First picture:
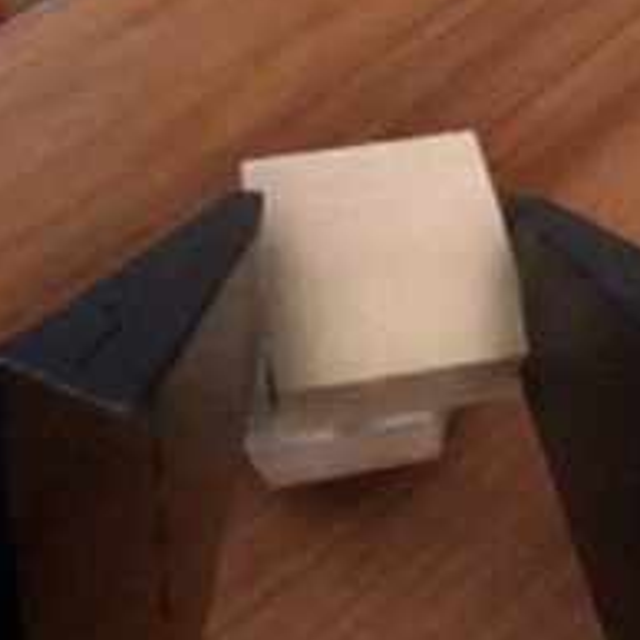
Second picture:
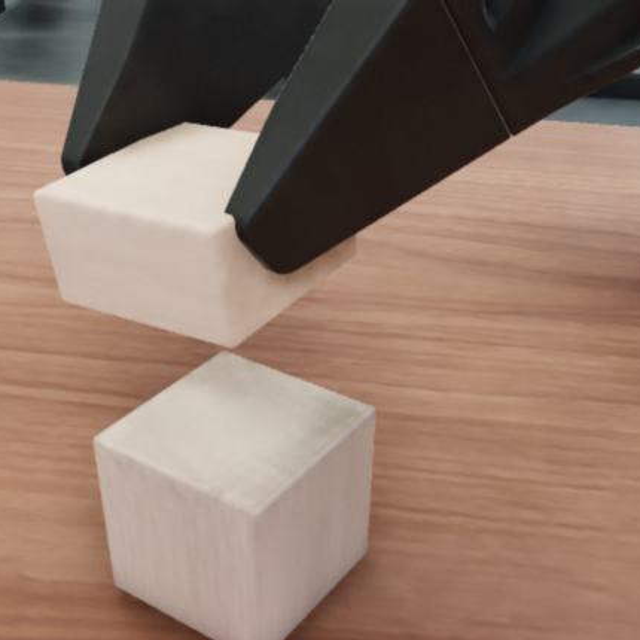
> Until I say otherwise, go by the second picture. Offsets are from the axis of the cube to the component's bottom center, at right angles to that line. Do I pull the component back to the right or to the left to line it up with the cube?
right
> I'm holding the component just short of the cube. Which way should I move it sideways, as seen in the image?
Right.
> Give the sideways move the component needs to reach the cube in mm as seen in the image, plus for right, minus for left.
+2.3 mm
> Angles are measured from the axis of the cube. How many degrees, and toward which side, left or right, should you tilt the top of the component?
6 degrees, right
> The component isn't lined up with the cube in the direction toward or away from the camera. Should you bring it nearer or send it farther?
Nearer
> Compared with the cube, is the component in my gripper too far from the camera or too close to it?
It's too far from the camera.
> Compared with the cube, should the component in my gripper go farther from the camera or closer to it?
It should go closer to the camera.
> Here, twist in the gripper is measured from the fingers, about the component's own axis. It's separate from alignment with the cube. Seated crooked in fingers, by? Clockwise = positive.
-10°
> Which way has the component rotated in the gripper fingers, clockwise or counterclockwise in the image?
Counterclockwise
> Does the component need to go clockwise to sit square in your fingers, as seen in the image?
Yes
